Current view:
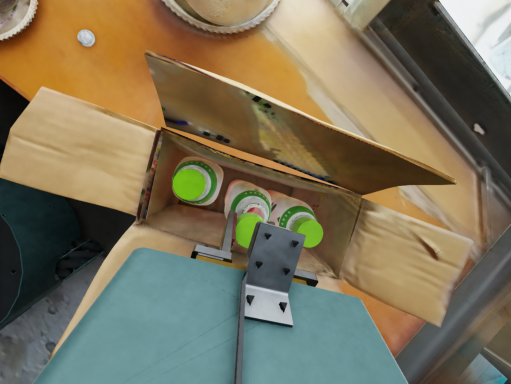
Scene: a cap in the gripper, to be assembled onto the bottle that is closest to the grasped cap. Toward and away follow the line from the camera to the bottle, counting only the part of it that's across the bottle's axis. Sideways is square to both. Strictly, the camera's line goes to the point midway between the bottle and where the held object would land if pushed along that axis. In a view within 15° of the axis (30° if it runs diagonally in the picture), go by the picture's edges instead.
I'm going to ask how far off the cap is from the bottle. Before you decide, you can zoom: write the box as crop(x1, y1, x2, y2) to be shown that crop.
crop(190, 170, 290, 270)
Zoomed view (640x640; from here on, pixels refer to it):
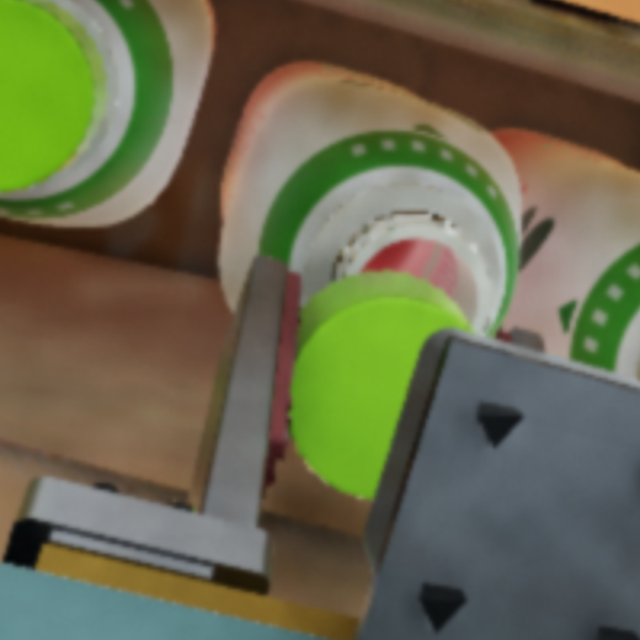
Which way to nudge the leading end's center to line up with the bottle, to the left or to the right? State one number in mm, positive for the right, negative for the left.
10.2
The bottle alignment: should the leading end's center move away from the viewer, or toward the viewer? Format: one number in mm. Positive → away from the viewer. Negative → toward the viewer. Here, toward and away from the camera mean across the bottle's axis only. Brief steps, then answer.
Leading end at [378, 370], bottle at [415, 300]
Gap along the axis ≈ 9.9 mm
Pushed straight on, it lands at [372, 353]
Its miss has a component of 26.1 px away from the viewer
Scale that way ≈ 6.0 px/mm
Offset = 26.1 / 6.0 = 4.4 mm
Final answer: -4.4
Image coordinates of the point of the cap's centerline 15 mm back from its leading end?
[390, 397]
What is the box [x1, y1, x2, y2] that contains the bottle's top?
[340, 225, 490, 374]
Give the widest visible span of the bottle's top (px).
153 px
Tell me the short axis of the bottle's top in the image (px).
147 px
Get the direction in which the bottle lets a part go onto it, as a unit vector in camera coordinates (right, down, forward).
[-0.14, -0.10, 0.99]
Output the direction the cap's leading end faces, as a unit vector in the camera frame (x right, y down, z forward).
[-0.14, -0.10, 0.99]
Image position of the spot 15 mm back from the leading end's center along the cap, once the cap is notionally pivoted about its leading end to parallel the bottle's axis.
[390, 398]
